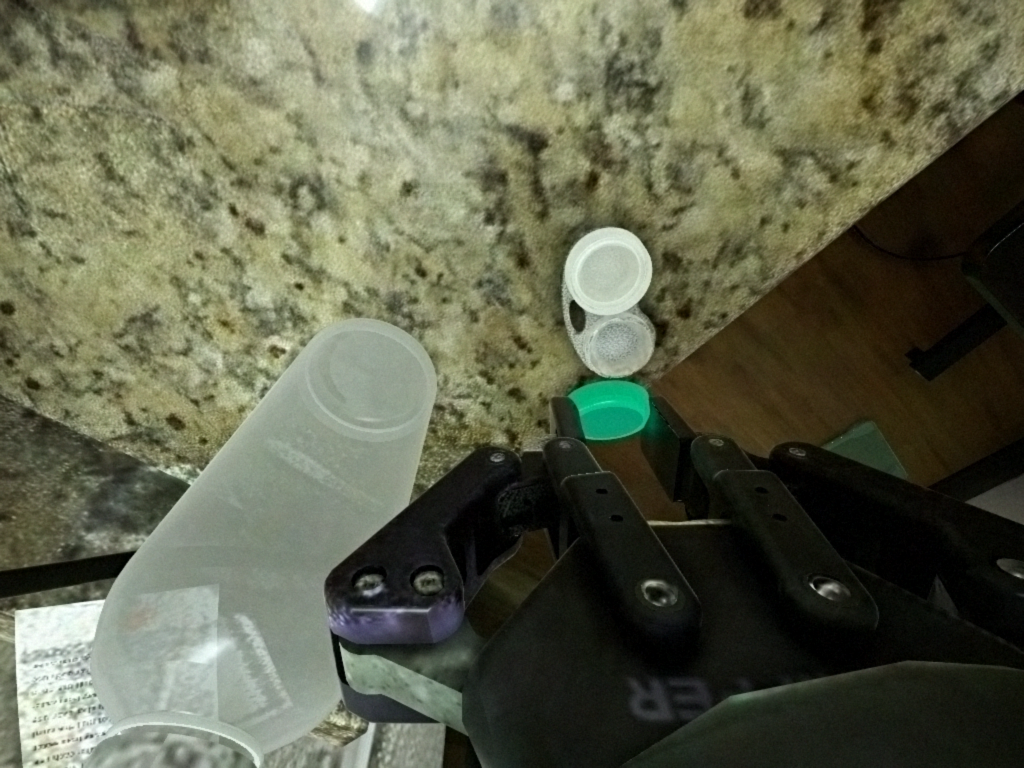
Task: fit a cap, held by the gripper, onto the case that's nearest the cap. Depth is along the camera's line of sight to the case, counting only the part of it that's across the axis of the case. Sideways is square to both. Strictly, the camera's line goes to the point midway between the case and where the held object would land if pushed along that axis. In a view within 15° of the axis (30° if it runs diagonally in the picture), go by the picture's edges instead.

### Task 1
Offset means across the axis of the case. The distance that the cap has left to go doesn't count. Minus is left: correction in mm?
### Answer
12.6 mm
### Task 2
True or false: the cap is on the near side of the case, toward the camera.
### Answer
False
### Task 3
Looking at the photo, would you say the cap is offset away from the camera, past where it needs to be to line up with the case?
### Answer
Yes
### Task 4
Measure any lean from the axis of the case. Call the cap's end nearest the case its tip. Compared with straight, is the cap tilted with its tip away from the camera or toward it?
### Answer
It's tilted with its tip toward the camera.
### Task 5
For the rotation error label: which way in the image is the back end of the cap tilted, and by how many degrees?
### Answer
Left, 11°
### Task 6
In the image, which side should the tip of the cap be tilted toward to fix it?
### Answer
Left
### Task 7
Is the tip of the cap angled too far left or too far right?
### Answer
Too far right
